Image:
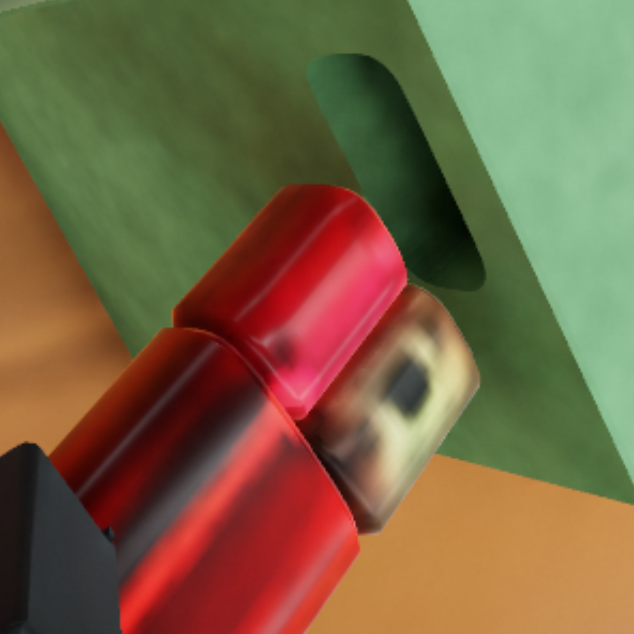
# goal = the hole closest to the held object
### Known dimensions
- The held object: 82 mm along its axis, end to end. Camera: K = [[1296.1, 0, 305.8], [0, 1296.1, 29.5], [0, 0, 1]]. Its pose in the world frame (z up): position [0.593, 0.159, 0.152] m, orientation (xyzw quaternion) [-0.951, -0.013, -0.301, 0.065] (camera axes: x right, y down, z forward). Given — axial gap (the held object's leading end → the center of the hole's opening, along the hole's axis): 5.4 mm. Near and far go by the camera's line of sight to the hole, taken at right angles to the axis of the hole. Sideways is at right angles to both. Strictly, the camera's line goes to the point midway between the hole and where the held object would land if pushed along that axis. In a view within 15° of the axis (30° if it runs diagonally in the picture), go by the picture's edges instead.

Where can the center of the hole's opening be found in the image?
[396, 174]
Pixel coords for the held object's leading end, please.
[391, 276]
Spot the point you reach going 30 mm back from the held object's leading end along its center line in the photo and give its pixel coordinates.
[141, 600]
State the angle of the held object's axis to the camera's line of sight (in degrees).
59°
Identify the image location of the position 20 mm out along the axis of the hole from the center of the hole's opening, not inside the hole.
[213, 325]
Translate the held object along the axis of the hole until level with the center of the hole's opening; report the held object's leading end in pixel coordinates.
[436, 236]
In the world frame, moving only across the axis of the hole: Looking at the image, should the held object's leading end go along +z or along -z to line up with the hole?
-z
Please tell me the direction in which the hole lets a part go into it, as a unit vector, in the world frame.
[0.85, 0.53, 0.00]
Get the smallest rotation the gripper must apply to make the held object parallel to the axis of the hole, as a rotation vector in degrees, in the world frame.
[3, -4, -8]
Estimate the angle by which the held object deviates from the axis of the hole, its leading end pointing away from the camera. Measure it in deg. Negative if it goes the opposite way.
1
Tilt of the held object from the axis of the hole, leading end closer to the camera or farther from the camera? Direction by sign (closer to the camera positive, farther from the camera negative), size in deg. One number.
-1
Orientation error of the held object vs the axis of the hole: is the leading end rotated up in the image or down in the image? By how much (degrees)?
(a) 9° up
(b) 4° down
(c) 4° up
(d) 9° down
a
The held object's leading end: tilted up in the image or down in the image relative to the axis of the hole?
Up
